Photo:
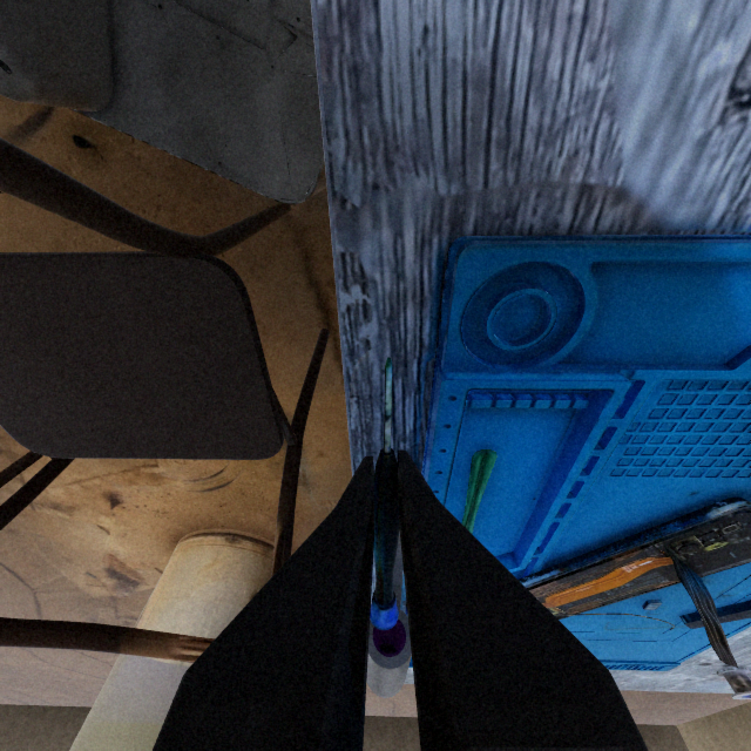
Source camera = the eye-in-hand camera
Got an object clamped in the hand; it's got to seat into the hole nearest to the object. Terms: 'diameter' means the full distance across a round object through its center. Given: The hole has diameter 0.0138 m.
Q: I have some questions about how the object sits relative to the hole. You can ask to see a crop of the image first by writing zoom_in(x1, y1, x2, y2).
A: zoom_in(290, 530, 470, 710)
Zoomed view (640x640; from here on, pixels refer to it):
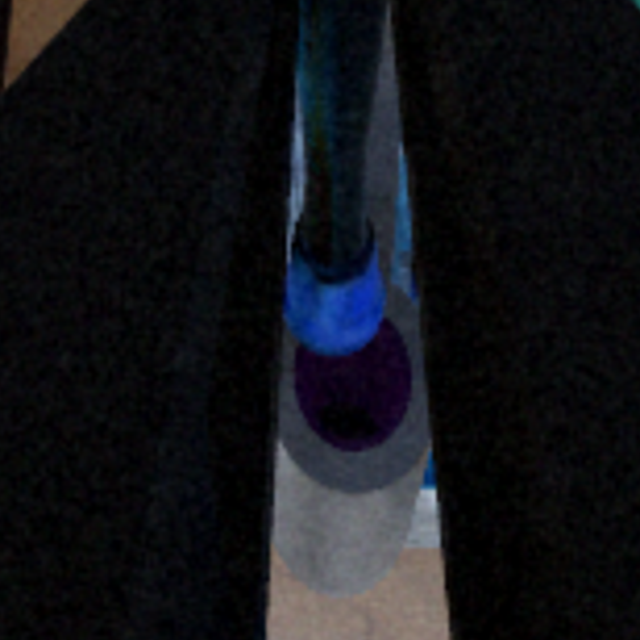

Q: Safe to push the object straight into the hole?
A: No. Swing the object's tail end 3 deg right and 14 deg closer to the camera, pivoting on its leading end. Shift the object 3.4 mm right. Then guide it straight in.
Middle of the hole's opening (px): (352, 373)
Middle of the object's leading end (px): (332, 303)
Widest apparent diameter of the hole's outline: 129 px
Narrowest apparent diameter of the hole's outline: 102 px
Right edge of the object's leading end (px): (384, 311)
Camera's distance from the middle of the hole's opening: 19.7 cm
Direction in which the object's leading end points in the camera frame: [0.00, 0.93, 0.36]
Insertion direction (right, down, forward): [-0.02, 0.81, 0.58]
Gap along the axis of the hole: 23.9 mm
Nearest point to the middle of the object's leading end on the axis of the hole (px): (360, 307)
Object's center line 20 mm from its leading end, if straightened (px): (337, 237)
